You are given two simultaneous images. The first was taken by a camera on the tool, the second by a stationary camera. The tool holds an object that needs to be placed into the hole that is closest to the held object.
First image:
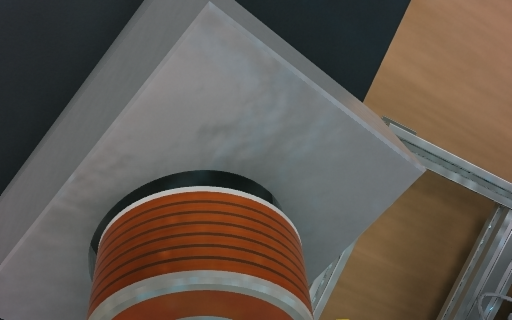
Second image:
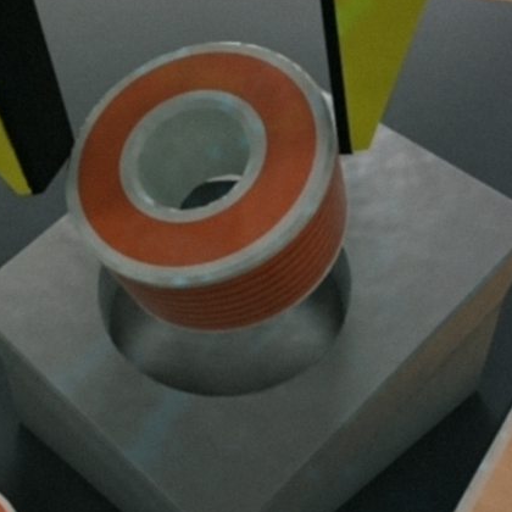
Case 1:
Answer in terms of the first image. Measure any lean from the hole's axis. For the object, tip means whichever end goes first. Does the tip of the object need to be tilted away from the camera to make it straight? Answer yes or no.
yes
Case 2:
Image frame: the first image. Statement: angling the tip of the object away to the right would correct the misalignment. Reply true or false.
false
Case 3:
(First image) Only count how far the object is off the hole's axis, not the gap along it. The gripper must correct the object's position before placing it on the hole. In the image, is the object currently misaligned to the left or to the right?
To the right
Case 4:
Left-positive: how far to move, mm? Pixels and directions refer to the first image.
1.8 mm
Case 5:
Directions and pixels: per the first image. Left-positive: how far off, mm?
-1.8 mm
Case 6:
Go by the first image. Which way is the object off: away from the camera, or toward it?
toward
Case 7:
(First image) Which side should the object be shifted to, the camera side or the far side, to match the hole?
The far side, 6.9 mm.
